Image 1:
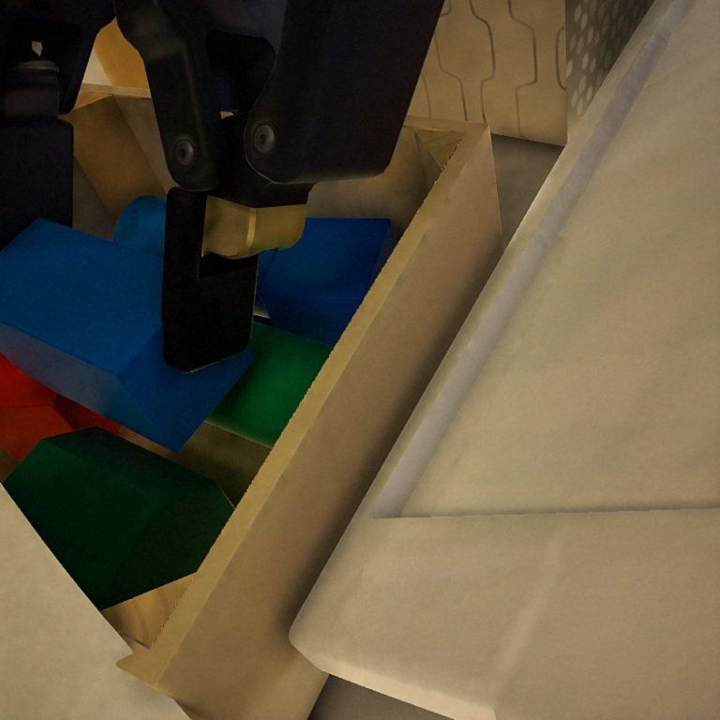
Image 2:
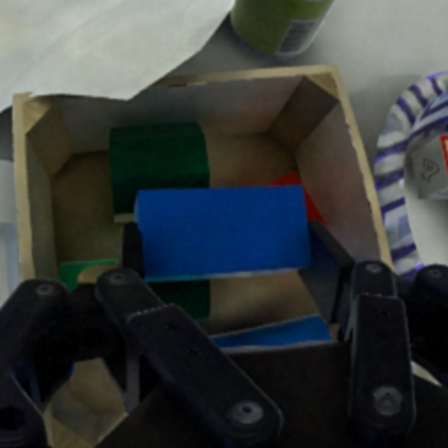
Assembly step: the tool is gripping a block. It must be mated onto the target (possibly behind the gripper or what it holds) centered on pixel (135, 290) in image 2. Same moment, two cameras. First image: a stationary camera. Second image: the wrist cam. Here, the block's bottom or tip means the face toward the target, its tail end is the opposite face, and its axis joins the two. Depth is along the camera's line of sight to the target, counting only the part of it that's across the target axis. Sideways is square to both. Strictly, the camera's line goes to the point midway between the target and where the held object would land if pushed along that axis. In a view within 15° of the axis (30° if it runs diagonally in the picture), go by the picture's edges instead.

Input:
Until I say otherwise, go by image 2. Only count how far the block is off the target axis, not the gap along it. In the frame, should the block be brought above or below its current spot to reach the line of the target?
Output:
Below
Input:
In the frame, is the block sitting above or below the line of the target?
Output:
Above
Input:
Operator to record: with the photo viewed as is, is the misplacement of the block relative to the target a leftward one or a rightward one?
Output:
Rightward
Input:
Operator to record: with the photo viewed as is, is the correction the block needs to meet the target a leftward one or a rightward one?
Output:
Leftward
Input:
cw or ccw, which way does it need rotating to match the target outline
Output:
ccw
